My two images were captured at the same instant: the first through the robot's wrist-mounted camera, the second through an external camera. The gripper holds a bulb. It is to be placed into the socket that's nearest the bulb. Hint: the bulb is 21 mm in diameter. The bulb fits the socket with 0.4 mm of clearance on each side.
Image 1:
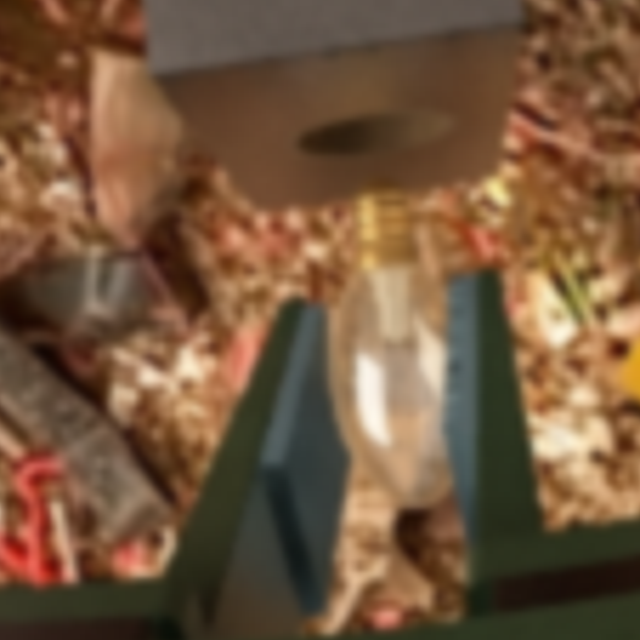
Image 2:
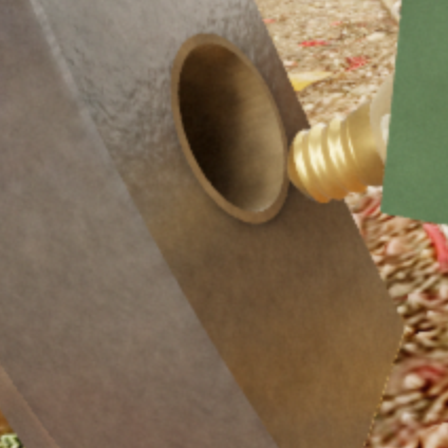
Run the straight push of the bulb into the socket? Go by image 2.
Not yet. Move the bulb 7.8 mm toward the top of the picture and 1.3 mm nearer to the camera. Then push it straight in.
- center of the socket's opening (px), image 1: (372, 135)
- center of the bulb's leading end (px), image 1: (377, 180)
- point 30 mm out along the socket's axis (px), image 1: (402, 346)
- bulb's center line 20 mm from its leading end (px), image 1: (393, 315)
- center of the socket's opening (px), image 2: (235, 125)
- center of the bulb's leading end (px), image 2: (294, 173)
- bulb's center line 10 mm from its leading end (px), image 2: (366, 148)
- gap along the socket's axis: 4.8 mm
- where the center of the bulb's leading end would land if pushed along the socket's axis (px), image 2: (262, 184)
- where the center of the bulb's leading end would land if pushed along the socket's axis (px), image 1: (372, 148)
